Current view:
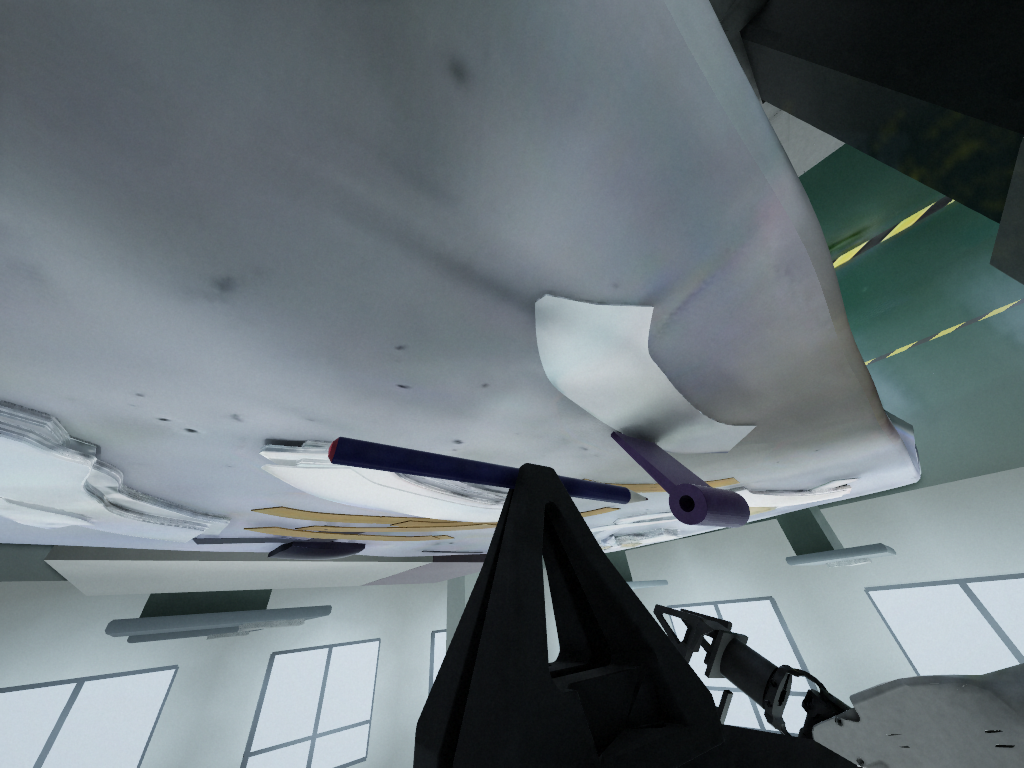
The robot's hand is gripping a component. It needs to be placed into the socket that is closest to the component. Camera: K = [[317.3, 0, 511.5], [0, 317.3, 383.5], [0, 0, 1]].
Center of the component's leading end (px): [647, 499]
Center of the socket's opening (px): [686, 503]
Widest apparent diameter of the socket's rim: 17 px
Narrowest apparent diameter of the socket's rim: 15 px
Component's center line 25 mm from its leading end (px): [613, 493]
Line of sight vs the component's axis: 35 degrees
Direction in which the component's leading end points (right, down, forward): [0.84, 0.27, 0.48]
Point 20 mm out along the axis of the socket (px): [664, 500]
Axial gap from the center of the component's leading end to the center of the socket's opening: 36.5 mm
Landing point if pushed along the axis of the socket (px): [690, 504]
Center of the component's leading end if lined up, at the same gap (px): [643, 498]
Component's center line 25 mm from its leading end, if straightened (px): [612, 495]

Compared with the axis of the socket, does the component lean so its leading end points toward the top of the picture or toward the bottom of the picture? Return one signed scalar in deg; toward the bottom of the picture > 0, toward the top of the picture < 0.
1

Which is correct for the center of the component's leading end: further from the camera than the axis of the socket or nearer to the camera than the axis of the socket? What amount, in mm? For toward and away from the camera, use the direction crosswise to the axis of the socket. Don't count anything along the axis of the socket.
Nearer, 2.3 mm

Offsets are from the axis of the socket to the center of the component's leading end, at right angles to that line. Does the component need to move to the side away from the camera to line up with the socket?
Yes

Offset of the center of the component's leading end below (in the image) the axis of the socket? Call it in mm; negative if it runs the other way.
0.1

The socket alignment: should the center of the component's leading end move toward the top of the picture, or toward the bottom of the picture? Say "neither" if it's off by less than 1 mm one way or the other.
neither
